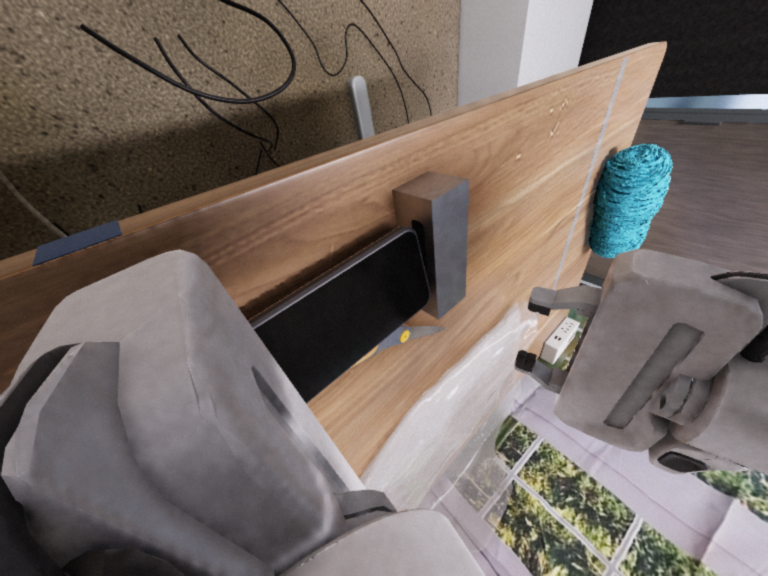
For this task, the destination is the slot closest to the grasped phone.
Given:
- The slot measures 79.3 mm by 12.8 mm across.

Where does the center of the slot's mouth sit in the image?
x=421, y=263

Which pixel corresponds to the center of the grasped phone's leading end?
x=421, y=263

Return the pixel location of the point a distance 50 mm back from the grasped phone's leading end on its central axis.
x=375, y=296

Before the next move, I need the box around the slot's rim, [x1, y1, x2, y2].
[411, 219, 429, 299]

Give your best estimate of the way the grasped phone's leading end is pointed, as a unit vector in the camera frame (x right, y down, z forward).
[0.74, -0.53, 0.42]

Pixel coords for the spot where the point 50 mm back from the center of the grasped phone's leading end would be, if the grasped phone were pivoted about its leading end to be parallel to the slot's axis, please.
x=376, y=295

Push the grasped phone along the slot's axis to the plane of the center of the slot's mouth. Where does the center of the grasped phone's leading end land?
x=423, y=262

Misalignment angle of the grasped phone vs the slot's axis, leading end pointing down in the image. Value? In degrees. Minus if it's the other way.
0

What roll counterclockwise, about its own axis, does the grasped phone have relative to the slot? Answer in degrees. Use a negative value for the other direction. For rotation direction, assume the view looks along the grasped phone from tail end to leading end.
+9

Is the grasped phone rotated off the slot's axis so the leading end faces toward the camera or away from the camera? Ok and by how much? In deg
Toward, 1°

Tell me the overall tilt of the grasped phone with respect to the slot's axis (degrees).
1°
